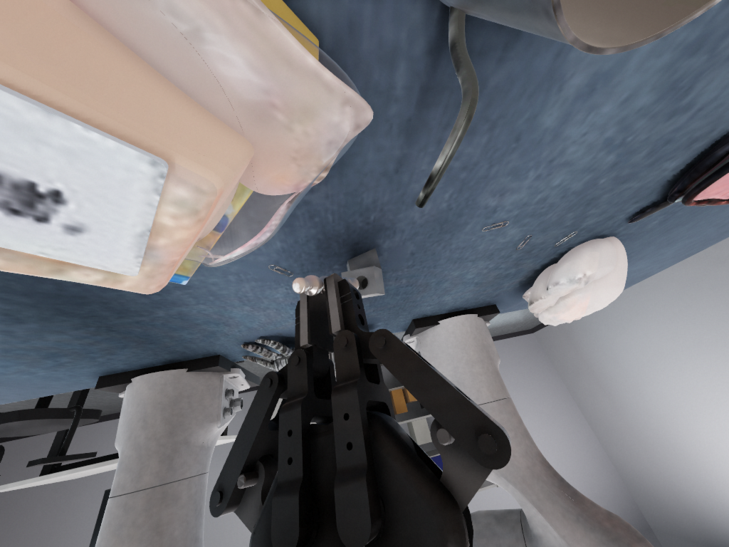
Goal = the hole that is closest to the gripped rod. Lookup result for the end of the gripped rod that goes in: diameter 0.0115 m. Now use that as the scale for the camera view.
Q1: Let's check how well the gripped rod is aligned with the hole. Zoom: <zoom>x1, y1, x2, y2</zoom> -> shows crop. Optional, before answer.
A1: <zoom>290, 230, 390, 330</zoom>
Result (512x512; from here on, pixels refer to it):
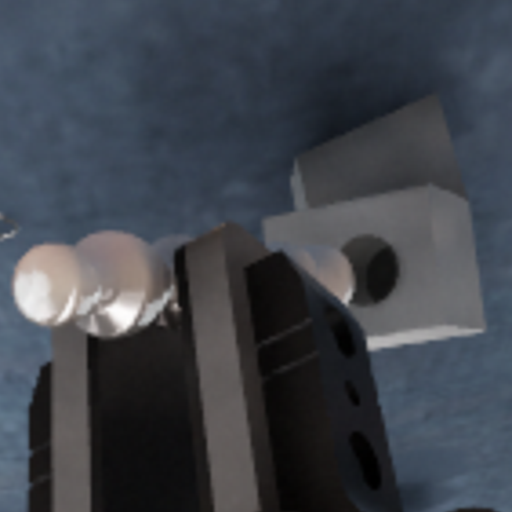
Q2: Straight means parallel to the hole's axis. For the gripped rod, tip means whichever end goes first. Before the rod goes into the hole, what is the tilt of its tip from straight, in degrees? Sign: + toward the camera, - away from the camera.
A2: -6°
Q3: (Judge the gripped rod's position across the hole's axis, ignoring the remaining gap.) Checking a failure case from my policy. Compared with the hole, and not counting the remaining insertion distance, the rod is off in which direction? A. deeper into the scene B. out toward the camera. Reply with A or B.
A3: A
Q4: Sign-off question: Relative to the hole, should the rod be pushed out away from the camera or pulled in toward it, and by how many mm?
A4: In toward the camera, 1 mm
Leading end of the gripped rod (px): x=322, y=281
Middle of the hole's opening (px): x=365, y=270
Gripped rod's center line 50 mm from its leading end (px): x=180, y=282
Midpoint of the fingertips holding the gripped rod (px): x=193, y=343
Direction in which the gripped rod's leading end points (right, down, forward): [0.30, 0.04, 0.95]
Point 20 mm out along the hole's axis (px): x=313, y=258
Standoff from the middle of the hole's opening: 13 mm
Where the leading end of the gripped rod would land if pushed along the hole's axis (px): x=354, y=287
